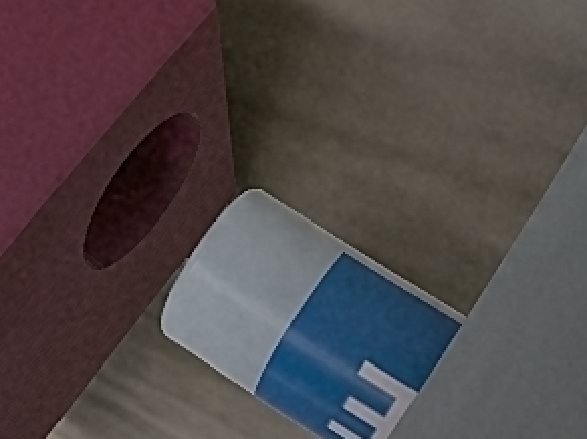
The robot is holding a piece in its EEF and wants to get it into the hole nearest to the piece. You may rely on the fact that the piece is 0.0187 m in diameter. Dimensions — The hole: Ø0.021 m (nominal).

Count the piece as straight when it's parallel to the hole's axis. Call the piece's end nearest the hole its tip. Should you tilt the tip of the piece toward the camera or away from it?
away
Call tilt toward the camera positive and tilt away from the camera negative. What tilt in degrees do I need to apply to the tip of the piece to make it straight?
-2°
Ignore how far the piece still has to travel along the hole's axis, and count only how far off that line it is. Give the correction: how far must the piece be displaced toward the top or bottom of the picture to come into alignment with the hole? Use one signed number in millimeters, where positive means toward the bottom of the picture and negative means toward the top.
-2 mm
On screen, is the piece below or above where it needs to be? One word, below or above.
below
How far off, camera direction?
2 mm too close to the camera.
